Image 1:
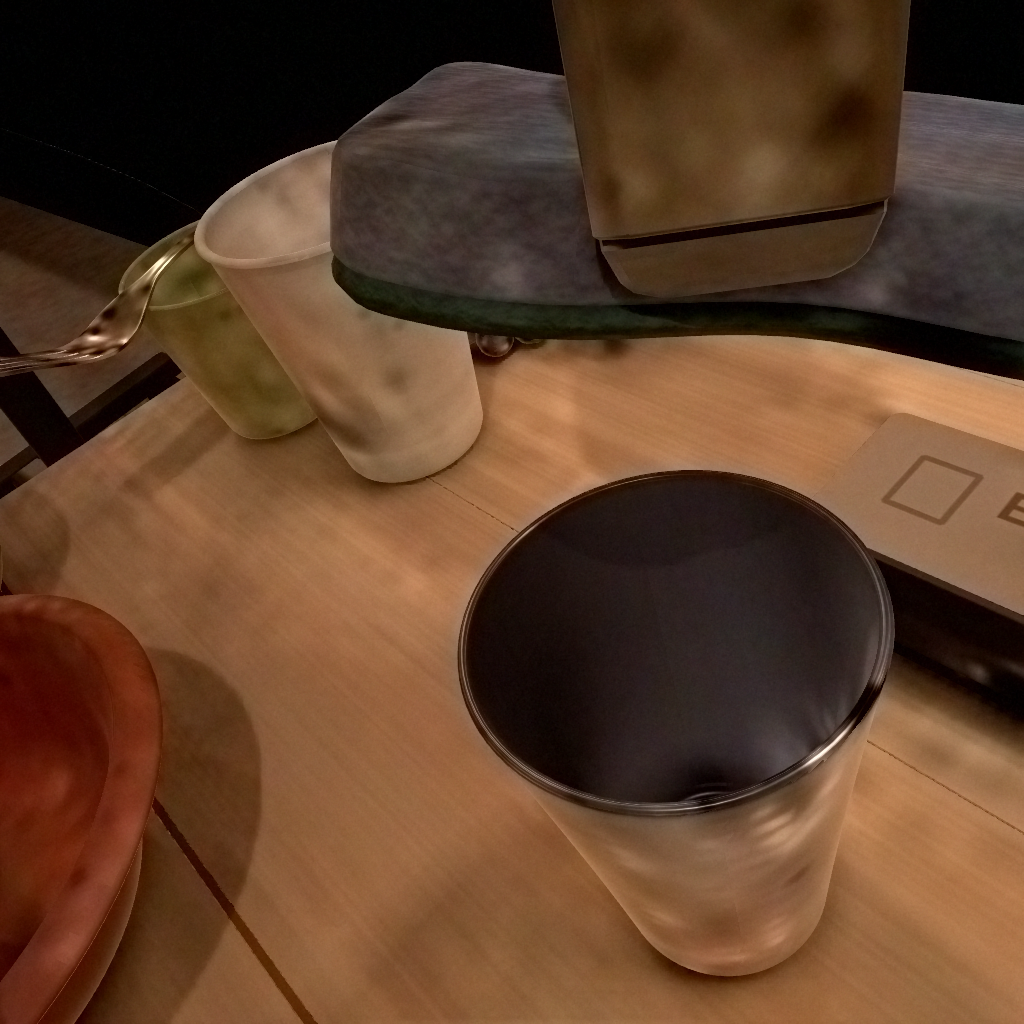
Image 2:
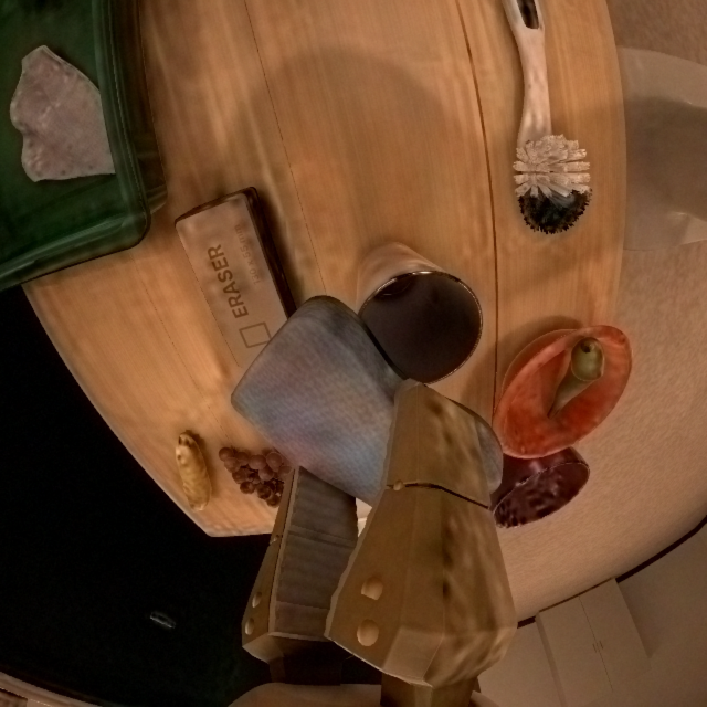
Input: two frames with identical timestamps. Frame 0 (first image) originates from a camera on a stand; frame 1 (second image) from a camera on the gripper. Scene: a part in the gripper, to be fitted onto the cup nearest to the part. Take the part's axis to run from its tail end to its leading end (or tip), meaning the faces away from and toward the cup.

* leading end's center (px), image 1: (730, 263)
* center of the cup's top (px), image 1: (662, 614)
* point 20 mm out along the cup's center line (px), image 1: (643, 536)
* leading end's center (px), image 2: (375, 417)
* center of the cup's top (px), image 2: (420, 334)
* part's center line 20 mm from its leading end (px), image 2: (365, 450)
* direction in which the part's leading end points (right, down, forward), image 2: [0.24, -0.53, 0.81]
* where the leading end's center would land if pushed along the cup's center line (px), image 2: (363, 356)
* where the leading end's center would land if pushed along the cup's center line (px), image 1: (755, 489)
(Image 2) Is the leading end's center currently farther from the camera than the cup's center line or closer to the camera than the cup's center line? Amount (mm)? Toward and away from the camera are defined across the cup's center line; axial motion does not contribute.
farther, 1.4 mm
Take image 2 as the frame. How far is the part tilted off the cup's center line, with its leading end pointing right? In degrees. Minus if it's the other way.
18
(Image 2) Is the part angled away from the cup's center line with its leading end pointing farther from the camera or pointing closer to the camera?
farther
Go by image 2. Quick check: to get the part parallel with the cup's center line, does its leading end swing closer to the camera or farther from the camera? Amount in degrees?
closer, 7°
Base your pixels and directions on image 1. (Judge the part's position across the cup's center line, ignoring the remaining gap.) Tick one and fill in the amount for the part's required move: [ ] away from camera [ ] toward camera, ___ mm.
Toward camera, 27.2 mm
